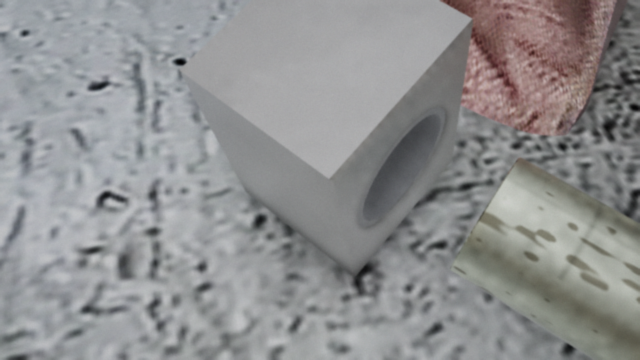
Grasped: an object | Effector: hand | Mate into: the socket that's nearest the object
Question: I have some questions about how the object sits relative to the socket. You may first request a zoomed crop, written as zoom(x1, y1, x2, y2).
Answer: zoom(300, 20, 640, 360)
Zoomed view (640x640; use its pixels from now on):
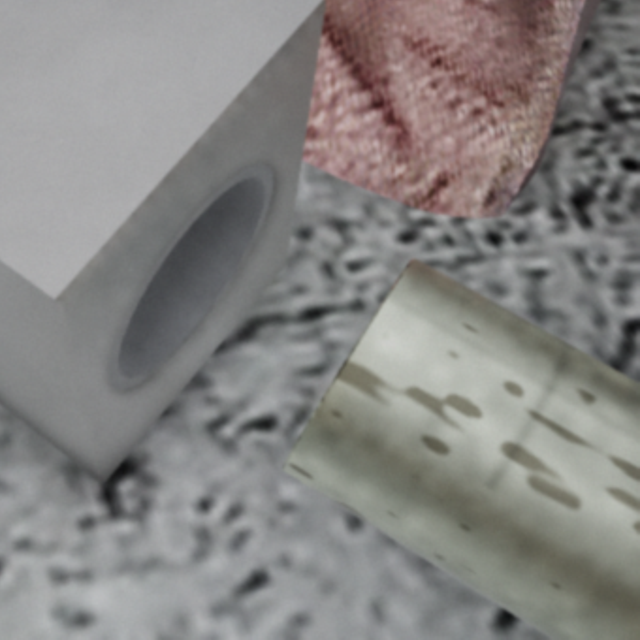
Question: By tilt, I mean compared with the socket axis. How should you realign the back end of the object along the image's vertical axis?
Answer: Tilt it down
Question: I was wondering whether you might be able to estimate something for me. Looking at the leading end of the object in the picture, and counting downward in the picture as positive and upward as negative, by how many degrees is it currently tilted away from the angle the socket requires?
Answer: +3°
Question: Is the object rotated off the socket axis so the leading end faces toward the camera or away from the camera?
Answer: Toward
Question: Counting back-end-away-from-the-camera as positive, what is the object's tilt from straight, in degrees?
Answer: 6 degrees
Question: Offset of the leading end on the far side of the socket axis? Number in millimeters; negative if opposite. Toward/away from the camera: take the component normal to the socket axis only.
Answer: -2.6
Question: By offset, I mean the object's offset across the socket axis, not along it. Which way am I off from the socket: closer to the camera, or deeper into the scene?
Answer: Closer to the camera.
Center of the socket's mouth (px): (193, 280)
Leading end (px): (346, 364)
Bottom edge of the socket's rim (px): (125, 377)
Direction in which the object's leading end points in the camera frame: [-0.82, -0.51, 0.26]
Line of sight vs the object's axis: 89 deg
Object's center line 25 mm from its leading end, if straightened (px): (509, 474)
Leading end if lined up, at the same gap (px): (339, 379)
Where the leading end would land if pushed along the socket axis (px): (198, 264)
